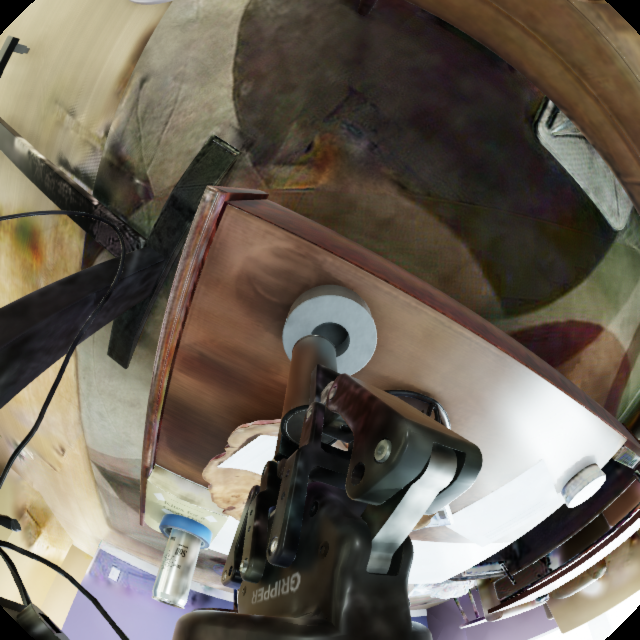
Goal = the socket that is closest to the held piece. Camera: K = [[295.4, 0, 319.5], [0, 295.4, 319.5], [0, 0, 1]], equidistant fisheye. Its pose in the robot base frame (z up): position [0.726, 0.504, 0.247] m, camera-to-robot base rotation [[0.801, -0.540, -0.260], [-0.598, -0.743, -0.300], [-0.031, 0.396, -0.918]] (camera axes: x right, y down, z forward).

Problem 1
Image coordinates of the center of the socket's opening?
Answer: (329,340)

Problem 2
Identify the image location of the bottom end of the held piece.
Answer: (314,354)

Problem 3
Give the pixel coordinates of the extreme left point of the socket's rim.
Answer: (309,339)

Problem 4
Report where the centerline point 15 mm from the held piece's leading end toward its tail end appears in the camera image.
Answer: (313,364)

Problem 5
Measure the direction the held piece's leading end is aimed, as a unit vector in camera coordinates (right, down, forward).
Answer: [0.00, -0.38, 0.93]

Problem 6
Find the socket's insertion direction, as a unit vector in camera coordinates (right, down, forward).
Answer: [0.03, -0.40, 0.92]

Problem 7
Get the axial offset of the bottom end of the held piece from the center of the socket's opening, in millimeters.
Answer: 28

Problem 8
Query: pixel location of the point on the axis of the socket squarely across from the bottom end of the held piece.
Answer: (329,358)

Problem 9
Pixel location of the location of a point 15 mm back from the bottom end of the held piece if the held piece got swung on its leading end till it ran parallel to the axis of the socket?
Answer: (313,365)

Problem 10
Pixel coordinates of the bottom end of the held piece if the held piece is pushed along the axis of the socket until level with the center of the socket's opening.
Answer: (315,337)

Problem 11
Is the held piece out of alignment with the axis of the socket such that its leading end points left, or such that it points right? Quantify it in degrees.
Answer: 2 degrees left

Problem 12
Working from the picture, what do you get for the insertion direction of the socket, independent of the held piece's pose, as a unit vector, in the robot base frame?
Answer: [0.00, 0.00, -1.00]

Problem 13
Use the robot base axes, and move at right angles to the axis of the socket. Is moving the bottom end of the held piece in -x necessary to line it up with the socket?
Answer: no

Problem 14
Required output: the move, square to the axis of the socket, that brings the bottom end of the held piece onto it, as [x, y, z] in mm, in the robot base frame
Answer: [7.3, -9.4, 0.0]

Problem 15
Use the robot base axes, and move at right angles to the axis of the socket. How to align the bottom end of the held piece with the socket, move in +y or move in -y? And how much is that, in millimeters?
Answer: 9 mm -y

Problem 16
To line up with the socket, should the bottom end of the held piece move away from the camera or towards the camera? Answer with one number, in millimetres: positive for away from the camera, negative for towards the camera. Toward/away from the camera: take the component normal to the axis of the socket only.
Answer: 3
